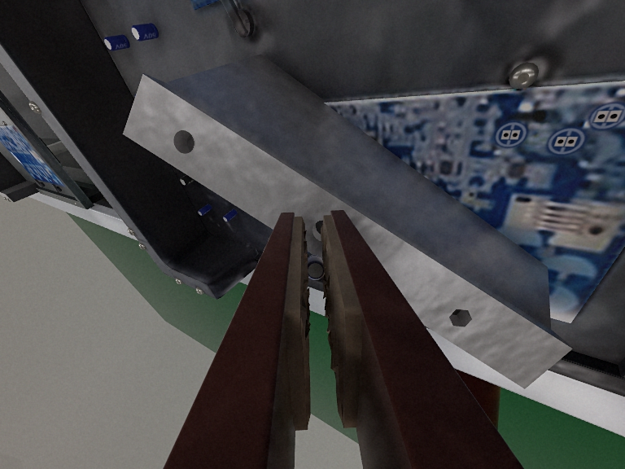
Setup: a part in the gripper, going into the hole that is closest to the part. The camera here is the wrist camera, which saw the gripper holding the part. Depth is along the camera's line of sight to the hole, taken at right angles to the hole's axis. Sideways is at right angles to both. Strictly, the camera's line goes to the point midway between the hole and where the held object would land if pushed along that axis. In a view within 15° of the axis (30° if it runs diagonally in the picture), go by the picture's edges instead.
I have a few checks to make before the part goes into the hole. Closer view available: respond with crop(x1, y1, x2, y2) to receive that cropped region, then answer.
crop(270, 210, 370, 310)
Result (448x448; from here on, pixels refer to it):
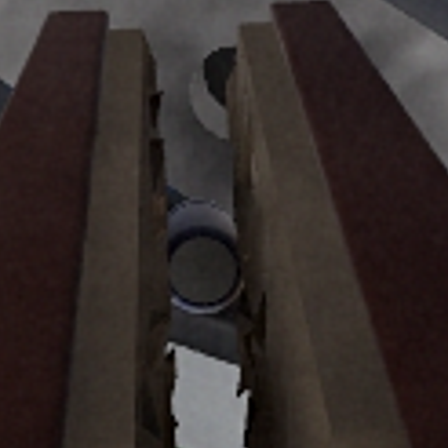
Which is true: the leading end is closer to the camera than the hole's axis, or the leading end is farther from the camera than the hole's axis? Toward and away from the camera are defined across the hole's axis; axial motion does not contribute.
farther
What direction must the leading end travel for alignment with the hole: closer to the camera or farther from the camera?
closer
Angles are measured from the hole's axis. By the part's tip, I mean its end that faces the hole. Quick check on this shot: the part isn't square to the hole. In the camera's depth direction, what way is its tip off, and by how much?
Away from the camera, 14°
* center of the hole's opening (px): (239, 93)
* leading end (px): (198, 236)
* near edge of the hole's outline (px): (257, 48)
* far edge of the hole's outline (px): (221, 137)
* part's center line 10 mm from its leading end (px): (202, 267)
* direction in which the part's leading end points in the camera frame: [-0.02, -0.06, 1.00]
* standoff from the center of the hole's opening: 6 mm
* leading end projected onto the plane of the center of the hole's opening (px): (209, 205)
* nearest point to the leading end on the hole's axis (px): (229, 117)
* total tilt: 15°
